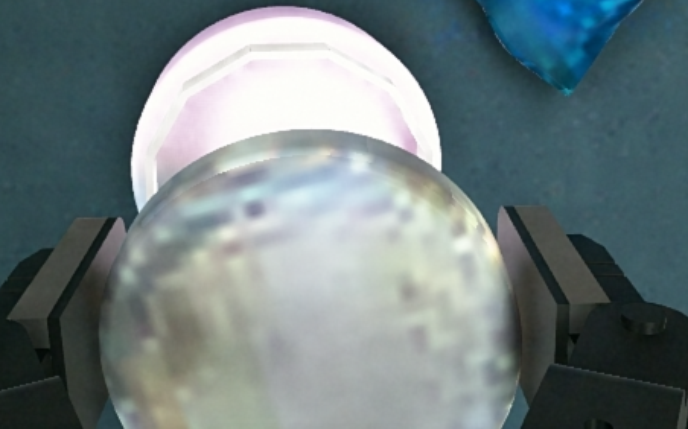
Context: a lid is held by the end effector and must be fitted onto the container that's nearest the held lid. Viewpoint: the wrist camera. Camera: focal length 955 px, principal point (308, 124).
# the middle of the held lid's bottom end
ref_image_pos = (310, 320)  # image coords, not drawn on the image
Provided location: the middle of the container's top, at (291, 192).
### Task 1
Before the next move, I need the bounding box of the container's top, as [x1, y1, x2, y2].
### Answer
[143, 49, 432, 324]

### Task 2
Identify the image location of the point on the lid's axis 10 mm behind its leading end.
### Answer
(310, 355)

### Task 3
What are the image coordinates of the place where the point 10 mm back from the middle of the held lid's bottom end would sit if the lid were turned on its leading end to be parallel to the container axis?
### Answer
(317, 353)

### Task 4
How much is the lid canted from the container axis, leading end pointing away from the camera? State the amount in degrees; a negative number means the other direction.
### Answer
-0.8

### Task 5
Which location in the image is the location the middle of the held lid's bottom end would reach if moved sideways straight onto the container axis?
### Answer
(309, 273)

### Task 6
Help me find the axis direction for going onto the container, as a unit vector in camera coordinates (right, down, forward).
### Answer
[-0.09, -0.26, 0.96]

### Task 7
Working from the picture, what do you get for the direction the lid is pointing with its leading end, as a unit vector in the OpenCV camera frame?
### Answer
[0.00, -0.29, 0.96]

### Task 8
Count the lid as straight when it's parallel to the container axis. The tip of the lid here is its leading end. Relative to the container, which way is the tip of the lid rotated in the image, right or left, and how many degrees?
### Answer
Right, 5.6 degrees

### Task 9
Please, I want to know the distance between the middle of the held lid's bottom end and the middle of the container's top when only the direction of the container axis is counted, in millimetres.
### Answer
36.5 mm

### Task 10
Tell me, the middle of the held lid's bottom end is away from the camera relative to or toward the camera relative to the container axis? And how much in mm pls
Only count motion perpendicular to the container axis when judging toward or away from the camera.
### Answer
away, 7.4 mm

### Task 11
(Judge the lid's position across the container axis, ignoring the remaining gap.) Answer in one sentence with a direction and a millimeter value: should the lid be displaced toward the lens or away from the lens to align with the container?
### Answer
It should be displaced 7.4 mm toward the lens.

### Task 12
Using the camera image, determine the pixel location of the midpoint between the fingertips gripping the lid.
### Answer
(311, 271)
